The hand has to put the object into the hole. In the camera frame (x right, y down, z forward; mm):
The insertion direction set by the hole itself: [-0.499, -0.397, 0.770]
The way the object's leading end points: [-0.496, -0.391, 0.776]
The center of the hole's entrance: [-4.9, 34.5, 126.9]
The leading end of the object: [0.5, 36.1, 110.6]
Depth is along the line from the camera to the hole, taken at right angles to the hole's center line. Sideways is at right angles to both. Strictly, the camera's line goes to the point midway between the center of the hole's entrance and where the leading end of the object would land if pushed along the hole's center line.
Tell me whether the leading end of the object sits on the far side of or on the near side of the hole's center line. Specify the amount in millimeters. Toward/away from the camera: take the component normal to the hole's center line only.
6.7 mm to the near side
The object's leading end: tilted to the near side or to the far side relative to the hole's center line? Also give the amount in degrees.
1° to the far side
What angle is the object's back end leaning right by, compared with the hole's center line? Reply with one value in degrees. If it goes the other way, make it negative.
0
